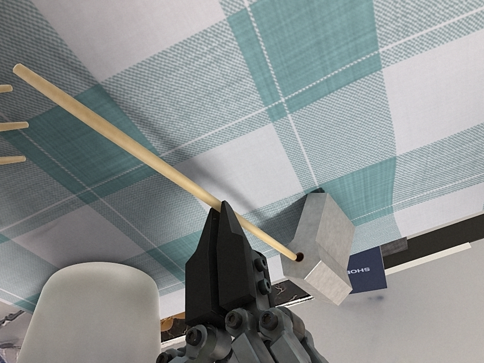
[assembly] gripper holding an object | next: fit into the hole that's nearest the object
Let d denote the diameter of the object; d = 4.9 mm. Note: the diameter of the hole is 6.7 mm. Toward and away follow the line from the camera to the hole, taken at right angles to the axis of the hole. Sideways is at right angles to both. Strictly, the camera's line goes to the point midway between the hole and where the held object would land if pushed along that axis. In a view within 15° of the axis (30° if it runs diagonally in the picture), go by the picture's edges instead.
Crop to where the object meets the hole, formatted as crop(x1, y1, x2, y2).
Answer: crop(240, 200, 340, 300)
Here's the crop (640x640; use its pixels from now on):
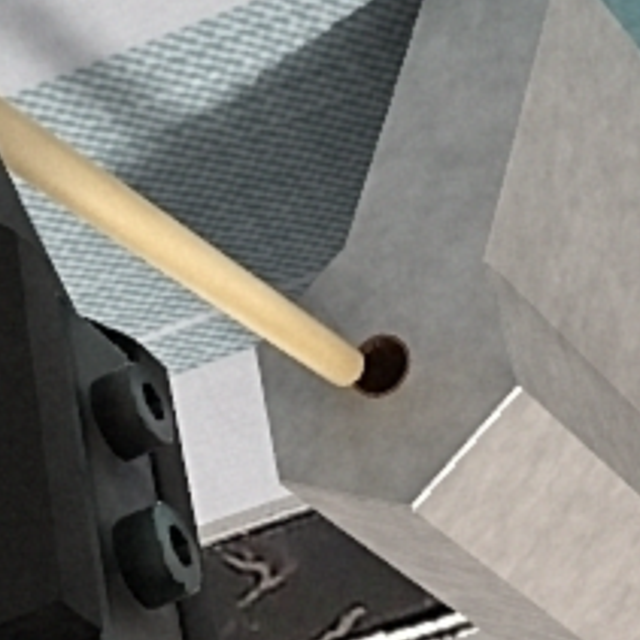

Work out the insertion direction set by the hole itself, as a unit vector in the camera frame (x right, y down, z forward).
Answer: [0.58, 0.54, 0.61]

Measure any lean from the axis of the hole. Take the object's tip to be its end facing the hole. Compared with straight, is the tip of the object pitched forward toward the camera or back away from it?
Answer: The tip is pitched back away from the camera.

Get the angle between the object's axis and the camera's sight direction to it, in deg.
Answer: 26.2

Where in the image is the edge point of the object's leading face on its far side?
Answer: (329, 353)

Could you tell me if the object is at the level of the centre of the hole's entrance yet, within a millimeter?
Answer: yes

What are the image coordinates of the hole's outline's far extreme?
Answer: (360, 349)

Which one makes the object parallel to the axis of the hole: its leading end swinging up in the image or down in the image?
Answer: down

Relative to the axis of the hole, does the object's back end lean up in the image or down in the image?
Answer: down

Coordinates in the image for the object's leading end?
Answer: (345, 365)

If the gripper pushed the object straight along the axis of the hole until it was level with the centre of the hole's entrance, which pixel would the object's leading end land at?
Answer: (347, 367)

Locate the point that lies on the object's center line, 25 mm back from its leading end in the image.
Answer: (256, 305)

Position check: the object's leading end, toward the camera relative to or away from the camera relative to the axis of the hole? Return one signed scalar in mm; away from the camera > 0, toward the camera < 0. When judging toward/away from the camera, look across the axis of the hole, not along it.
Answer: 3.3

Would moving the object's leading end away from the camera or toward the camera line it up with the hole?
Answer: toward

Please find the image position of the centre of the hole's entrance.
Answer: (379, 365)

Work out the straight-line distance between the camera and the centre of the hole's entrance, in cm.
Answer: 24.4 cm
